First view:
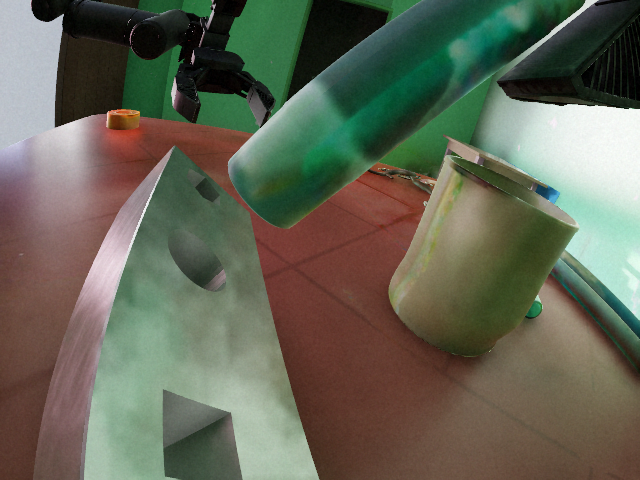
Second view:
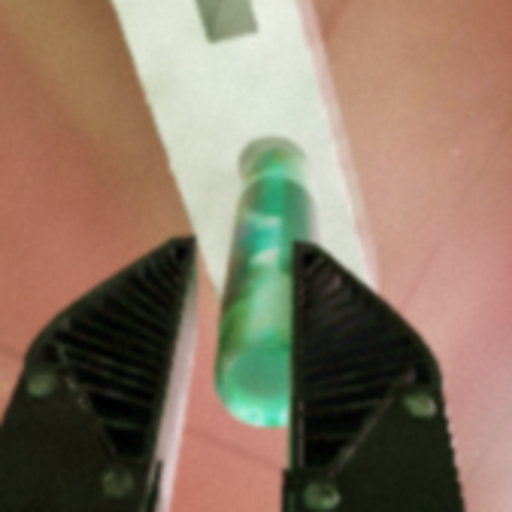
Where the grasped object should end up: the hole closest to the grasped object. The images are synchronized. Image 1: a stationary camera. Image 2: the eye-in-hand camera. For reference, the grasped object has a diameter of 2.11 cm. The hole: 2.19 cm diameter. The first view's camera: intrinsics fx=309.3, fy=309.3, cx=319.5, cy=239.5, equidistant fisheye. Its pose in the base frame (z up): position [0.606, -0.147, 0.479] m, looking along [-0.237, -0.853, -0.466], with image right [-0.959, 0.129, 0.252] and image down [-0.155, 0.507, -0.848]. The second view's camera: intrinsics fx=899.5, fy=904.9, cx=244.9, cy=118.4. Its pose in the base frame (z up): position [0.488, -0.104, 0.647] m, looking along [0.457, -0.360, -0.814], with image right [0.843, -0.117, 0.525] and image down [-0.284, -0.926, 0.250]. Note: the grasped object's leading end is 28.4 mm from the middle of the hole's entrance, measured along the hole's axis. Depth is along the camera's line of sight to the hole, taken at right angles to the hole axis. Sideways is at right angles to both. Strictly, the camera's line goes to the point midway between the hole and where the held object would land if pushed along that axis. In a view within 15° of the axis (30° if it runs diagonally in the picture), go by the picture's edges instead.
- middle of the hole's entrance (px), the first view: (198, 259)
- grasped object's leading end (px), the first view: (259, 194)
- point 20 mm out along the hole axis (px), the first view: (247, 213)
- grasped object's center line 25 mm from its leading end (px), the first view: (350, 116)
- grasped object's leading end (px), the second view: (279, 179)
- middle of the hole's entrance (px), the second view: (272, 167)
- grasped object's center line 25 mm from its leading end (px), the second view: (277, 219)
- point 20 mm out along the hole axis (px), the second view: (268, 201)
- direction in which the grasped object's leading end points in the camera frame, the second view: [0.06, -0.33, 0.94]
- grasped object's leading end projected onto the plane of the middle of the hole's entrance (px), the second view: (283, 131)
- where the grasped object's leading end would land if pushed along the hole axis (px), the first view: (176, 272)

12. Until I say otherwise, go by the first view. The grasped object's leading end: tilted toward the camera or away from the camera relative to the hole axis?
away

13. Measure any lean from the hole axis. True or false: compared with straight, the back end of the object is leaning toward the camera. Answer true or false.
true

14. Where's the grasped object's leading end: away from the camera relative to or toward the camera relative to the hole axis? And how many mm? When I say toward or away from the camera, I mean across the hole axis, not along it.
toward, 13.0 mm

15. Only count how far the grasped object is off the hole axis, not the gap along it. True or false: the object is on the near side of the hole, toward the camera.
True

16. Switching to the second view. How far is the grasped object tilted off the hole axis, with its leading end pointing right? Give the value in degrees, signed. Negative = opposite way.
-1
